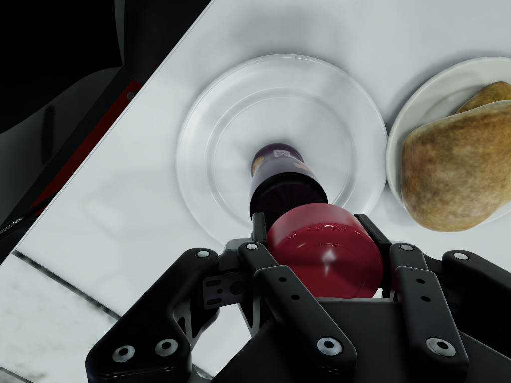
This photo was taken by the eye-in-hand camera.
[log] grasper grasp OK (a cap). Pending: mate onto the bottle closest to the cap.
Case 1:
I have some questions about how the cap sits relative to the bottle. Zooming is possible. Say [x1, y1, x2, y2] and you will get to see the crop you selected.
[210, 130, 400, 320]
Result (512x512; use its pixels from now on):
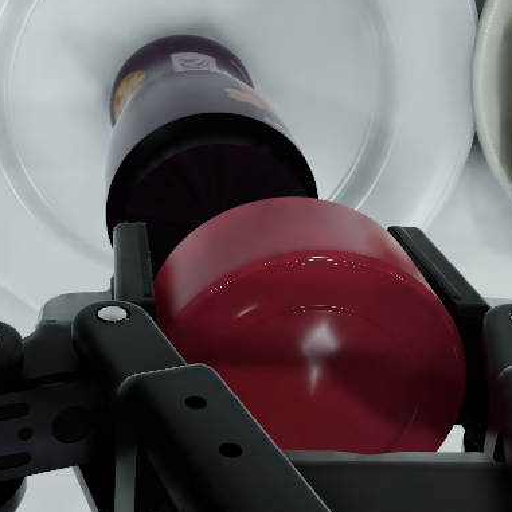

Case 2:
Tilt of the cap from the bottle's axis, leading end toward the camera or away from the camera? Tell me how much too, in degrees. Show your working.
If it were straight, the cap would be seen about 32° from end-on
It's seen about 33° from end-on
Its tail end leans 33 - 32 = 1° away from the camera, so its leading end points toward the camera
Answer: Toward, 1°

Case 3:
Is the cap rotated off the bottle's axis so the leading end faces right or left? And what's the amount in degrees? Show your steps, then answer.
Leading end at (282,322)
20 mm back along its center line: (305,390)
If it were straight, that would be at (306,388)
The difference has a component of 1.3 px left
At about 6.41 px/mm, that's 1.3 / 6.41 = 0.2 mm
Its tail end leans asin(0.2 / 20) = 1° that way, so its leading end points right
Answer: Right, 1°

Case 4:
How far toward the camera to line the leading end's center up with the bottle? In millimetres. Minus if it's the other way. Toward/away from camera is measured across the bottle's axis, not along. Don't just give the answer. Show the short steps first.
Leading end at (282,322), bottle at (218,235)
Gap along the axis ≈ 33.9 mm
Pushed straight on, it lands at (252,242)
Its miss has a component of 17.4 px away from the camera
Scale that way ≈ 4.17 px/mm
Offset = 17.4 / 4.17 = 4.2 mm
Answer: 4.2

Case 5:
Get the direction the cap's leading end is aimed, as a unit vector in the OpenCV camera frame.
[0.00, -0.36, 0.93]

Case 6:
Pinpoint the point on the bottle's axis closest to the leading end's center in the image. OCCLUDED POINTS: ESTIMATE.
(240,314)
